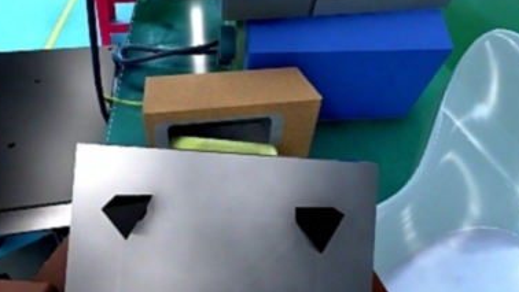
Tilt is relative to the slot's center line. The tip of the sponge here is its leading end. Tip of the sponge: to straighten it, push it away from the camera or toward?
Toward
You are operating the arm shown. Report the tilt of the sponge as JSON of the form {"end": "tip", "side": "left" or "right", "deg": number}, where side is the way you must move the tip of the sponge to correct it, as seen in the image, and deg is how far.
{"end": "tip", "side": "left", "deg": 13}
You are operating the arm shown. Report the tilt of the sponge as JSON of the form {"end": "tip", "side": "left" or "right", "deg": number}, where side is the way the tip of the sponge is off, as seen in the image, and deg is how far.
{"end": "tip", "side": "right", "deg": 13}
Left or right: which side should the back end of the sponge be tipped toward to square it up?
Right
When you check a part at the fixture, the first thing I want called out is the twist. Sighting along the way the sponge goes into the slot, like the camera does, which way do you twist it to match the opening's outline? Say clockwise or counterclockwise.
counterclockwise
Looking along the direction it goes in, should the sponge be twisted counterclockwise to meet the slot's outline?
Yes.
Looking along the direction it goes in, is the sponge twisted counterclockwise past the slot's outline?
No.
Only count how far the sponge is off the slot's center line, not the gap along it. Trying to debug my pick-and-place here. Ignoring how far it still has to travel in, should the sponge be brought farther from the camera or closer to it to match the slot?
Closer
